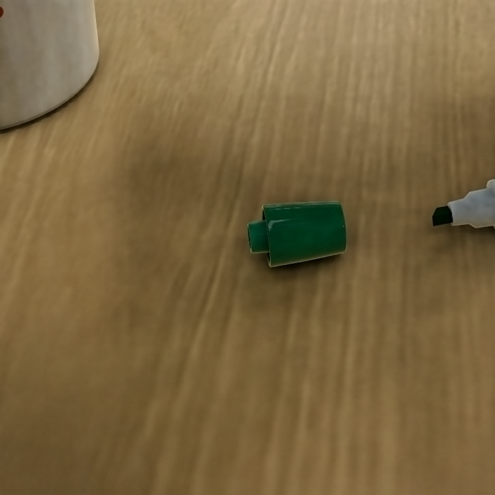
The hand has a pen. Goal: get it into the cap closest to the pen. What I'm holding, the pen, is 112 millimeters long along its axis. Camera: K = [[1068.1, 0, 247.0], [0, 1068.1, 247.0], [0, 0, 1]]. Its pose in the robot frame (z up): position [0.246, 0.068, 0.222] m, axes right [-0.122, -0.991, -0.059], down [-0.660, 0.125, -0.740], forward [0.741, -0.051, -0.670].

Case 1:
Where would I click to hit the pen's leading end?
(431, 219)
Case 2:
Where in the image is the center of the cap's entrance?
(341, 226)
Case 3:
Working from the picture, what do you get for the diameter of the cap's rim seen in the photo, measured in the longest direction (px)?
45 px
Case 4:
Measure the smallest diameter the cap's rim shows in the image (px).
6 px
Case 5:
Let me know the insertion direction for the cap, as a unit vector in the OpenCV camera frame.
[-0.99, 0.12, -0.05]
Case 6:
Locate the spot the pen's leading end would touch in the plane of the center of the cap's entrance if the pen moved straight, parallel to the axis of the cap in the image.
(341, 230)
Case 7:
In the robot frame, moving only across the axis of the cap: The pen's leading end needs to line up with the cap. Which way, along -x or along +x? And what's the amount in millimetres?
-x, 1.1 mm
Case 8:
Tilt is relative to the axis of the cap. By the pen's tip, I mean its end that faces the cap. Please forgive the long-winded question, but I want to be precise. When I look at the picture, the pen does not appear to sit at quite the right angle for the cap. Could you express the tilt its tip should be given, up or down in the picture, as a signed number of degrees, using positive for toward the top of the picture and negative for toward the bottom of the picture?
+3°
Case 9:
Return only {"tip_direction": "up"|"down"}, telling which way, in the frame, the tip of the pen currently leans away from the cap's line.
{"tip_direction": "down"}
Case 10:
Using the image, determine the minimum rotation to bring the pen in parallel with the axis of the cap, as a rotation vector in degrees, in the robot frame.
[5, 0, 1]
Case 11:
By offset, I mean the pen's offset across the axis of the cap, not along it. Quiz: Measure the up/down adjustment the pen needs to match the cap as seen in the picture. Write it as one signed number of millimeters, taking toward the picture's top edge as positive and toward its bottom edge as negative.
+1.0 mm
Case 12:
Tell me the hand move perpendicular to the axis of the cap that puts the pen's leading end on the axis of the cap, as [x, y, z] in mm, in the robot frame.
[-1.1, 0.0, 2.4]
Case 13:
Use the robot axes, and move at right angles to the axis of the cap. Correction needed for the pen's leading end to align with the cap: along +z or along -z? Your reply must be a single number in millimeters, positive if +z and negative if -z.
2.4
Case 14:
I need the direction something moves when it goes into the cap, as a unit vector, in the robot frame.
[0.00, 1.00, 0.00]
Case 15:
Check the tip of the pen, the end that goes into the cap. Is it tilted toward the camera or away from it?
Away from it
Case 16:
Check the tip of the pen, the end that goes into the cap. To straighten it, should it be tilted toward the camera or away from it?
Toward the camera
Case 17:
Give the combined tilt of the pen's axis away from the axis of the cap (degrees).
6°
